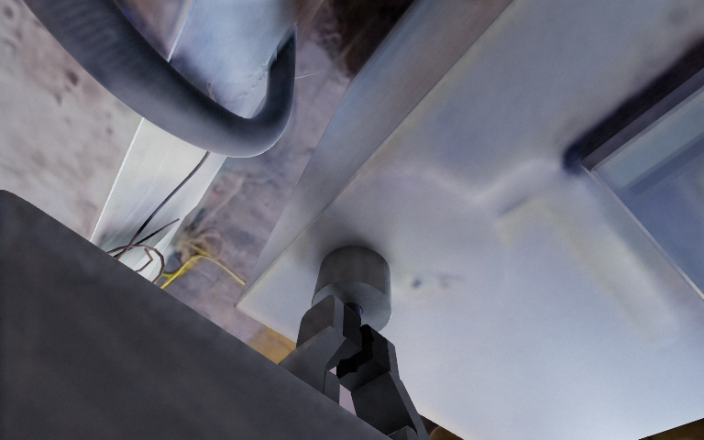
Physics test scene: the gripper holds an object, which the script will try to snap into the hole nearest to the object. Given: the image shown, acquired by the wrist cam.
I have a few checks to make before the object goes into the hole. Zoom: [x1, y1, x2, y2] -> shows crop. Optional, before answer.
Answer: [310, 260, 410, 360]
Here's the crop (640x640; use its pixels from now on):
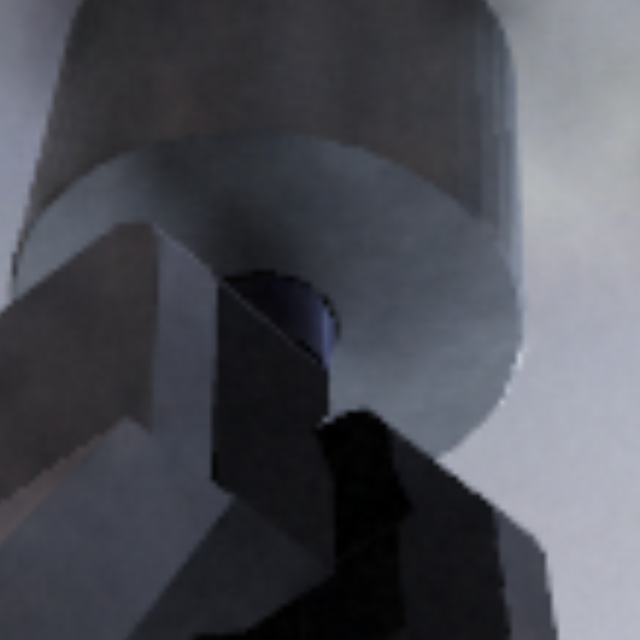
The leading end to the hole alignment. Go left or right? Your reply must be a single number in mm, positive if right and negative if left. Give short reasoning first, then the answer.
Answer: Leading end at (269, 321), hole at (265, 325)
Gap along the axis ≈ 1.2 mm
Pushed straight in, it lands at (270, 307)
Its miss has a component of 3.7 px right
Scale that way ≈ 15.35 px/mm
Offset = 3.7 / 15.35 = 0.2 mm
Answer: -0.2
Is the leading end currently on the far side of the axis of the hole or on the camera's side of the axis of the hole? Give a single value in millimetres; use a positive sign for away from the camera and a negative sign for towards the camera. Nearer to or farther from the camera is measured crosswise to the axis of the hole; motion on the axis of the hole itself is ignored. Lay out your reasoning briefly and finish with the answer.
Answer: Leading end at (269, 321), hole at (265, 325)
Gap along the axis ≈ 1.2 mm
Pushed straight in, it lands at (270, 307)
Its miss has a component of 18.5 px towards the camera
Scale that way ≈ 10.94 px/mm
Offset = 18.5 / 10.94 = 1.7 mm
Answer: -1.7
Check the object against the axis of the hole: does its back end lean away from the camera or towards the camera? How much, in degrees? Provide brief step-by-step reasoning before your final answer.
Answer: Leading end at (269, 321)
10 mm back along its center line: (263, 444)
If it were straight, that would be at (257, 446)
The difference has a component of 2.1 px towards the camera
At about 11.28 px/mm, that's 2.1 / 11.28 = 0.2 mm
Its back end leans asin(0.2 / 10) = 1° that way, so its leading end points away from the camera
Answer: towards, 1 deg
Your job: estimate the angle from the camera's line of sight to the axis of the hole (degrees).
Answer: 47 deg
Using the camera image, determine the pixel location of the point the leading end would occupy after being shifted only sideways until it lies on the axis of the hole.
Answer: (263, 339)
